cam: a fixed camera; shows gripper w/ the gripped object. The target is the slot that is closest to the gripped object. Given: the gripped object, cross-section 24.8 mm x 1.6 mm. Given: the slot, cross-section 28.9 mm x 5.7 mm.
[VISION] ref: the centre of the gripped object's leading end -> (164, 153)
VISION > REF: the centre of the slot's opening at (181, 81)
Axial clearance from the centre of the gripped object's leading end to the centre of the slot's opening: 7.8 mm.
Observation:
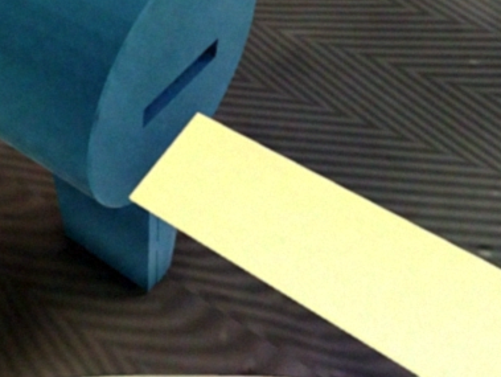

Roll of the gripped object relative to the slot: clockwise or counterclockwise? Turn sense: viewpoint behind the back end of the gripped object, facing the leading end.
Counterclockwise
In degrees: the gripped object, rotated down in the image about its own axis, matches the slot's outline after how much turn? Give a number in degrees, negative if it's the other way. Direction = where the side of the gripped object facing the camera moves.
-6
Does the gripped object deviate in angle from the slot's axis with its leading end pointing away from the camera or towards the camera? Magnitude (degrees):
Towards, 3°
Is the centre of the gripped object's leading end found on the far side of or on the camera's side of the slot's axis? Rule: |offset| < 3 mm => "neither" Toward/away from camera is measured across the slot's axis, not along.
Camera's side
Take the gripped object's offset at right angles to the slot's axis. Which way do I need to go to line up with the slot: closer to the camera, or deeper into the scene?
Deeper into the scene.
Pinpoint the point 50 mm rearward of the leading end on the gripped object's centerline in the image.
(410, 292)
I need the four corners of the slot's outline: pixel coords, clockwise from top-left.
(143, 110), (218, 37), (215, 56), (142, 128)
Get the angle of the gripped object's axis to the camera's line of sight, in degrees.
74°
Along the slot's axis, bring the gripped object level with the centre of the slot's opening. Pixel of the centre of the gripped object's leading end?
(133, 136)
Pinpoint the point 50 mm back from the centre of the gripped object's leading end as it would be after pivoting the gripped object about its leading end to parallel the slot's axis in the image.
(412, 293)
